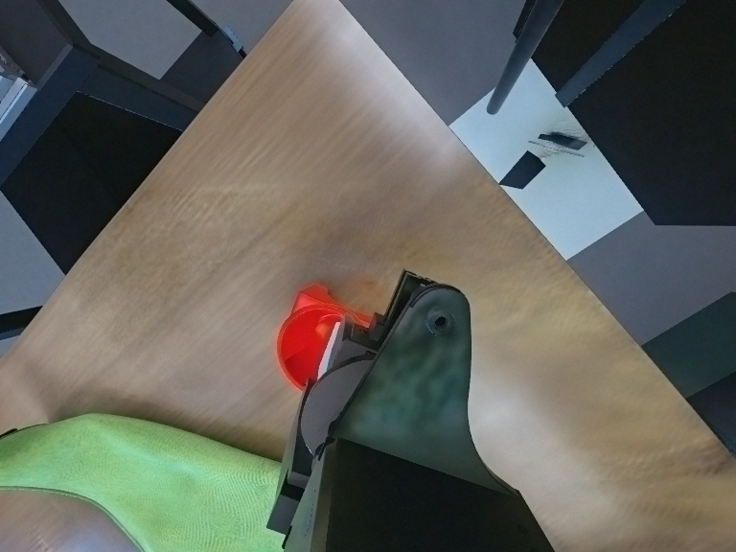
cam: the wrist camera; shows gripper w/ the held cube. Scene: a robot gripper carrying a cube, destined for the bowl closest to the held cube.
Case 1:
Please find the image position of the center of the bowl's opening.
(322, 352)
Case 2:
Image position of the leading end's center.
(353, 352)
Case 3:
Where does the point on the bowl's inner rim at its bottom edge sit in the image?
(323, 394)
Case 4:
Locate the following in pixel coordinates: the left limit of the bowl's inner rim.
(280, 349)
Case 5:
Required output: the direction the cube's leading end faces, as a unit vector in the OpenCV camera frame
[-0.09, -0.19, 0.98]
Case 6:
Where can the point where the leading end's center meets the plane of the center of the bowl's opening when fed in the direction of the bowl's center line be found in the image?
(357, 346)
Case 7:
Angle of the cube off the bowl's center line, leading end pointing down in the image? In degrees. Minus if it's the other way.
-2
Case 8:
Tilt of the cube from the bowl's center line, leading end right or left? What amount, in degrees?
Left, 16°
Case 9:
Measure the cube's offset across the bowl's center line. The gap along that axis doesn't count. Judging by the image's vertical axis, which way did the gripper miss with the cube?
Up
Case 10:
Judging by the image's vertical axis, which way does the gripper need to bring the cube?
Down
